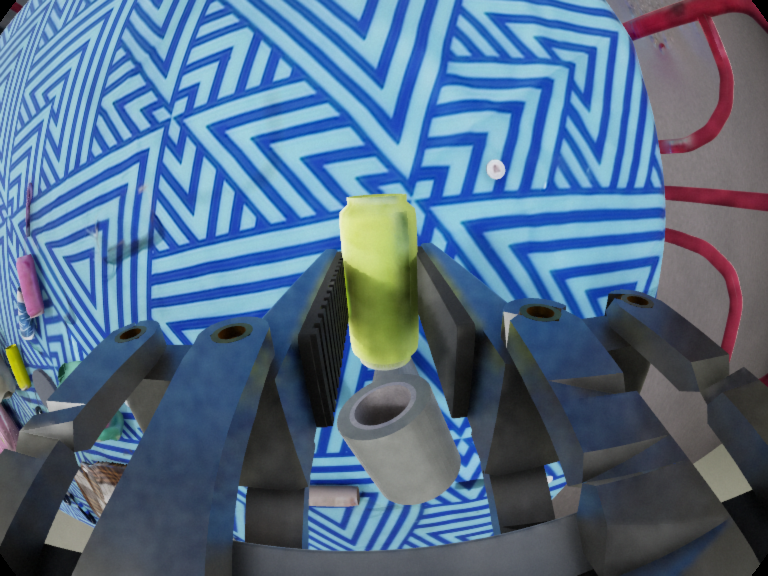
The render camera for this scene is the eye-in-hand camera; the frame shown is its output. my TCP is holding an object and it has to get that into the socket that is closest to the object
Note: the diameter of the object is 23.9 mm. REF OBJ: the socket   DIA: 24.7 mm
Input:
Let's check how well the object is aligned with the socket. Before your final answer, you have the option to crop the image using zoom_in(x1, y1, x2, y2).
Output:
zoom_in(210, 150, 520, 460)
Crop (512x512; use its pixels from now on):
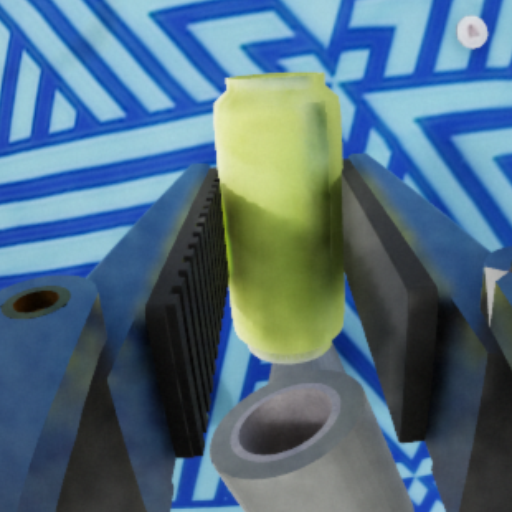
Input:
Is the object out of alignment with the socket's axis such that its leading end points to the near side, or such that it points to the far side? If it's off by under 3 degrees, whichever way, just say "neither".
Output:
Far side
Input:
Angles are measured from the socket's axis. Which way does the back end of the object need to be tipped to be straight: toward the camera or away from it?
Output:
The back end needs to be tipped away from the camera.
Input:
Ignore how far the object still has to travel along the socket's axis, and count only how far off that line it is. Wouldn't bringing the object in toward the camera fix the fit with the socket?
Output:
No
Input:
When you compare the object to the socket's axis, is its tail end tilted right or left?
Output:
Right
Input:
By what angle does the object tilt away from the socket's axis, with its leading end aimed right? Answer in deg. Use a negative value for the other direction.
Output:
-18
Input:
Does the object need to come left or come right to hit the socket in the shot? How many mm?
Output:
Left, 9 mm
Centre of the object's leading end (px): (290, 340)
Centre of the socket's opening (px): (284, 419)
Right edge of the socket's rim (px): (329, 397)
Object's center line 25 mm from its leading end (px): (283, 233)
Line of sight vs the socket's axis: 57 degrees
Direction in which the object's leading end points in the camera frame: [0.05, 0.94, 0.33]
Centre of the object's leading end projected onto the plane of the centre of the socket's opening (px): (325, 414)
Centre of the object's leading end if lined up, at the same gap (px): (247, 349)
